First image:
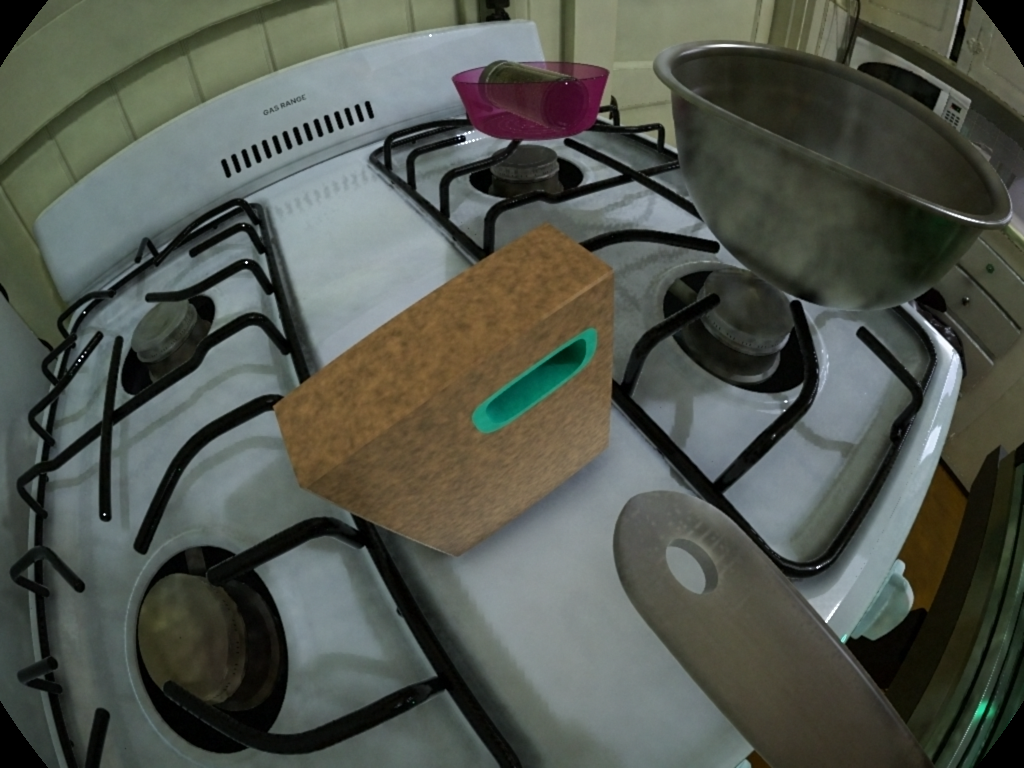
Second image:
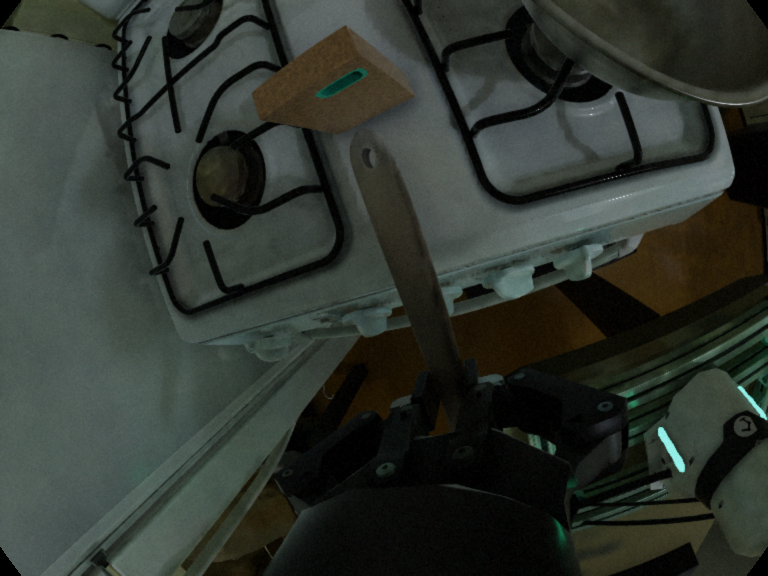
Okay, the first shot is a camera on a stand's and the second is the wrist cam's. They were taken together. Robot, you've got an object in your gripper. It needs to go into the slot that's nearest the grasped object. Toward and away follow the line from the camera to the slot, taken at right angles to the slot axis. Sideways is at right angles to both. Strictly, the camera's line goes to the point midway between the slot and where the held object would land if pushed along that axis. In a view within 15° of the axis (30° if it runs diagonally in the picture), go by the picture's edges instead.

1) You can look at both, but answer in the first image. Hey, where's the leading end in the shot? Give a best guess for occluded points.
[629, 503]

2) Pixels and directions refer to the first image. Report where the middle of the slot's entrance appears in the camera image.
[539, 382]

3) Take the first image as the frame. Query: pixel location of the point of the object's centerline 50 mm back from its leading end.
[797, 695]

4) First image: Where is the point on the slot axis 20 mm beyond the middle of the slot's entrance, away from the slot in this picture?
[605, 455]

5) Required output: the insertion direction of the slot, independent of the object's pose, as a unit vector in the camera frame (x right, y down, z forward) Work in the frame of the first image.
[-0.56, -0.65, 0.51]

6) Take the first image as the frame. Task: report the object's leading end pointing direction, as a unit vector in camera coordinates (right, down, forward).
[-0.56, -0.64, 0.53]

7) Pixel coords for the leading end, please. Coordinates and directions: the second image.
[361, 131]

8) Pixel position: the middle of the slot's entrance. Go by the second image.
[341, 83]

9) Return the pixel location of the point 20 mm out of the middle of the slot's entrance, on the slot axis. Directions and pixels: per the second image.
[354, 114]

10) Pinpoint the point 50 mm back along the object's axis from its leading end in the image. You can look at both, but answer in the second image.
[393, 219]

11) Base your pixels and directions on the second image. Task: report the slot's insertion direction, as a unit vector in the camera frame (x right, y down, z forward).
[-0.34, -0.93, -0.16]

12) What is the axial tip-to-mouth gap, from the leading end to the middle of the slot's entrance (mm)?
29 mm

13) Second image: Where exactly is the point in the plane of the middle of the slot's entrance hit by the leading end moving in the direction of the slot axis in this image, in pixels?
[344, 87]

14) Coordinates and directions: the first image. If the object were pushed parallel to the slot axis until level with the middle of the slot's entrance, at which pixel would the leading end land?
[536, 398]

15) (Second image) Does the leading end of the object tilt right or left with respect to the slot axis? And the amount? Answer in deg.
0°

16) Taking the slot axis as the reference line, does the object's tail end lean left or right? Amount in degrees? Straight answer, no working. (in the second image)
0°

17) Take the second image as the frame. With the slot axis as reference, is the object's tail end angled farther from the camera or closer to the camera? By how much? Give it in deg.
Closer, 1°

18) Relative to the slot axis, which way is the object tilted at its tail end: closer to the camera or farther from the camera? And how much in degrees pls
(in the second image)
Closer, 1°

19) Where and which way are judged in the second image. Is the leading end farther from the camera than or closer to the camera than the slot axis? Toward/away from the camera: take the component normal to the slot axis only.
Farther

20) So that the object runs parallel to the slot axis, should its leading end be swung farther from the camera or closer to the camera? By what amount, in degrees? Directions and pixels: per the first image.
Closer, 1°

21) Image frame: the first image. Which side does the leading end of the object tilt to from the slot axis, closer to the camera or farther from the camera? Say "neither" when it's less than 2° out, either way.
neither
